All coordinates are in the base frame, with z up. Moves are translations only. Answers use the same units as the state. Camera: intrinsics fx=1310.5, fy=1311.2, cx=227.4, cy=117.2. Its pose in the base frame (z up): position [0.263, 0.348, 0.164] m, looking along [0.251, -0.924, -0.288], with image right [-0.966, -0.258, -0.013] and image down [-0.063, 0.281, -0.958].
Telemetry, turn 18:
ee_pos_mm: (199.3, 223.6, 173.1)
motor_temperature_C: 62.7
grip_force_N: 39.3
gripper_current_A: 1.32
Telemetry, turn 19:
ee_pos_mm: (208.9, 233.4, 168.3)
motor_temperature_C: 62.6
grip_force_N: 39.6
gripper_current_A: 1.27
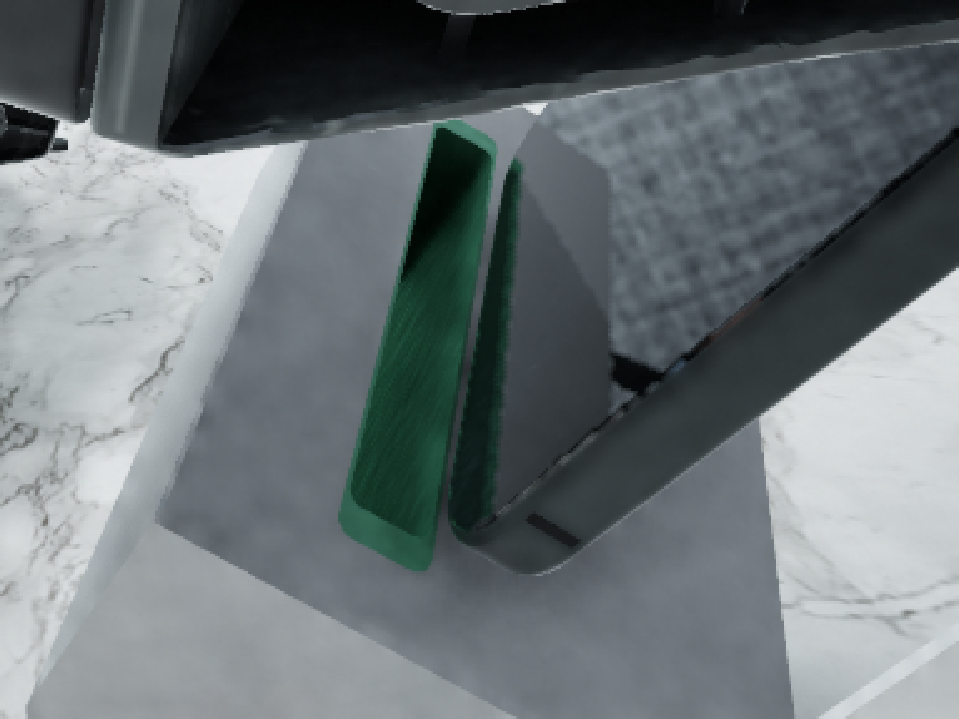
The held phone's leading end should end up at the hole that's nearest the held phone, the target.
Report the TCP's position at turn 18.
(199.3, 223.6, 173.1)
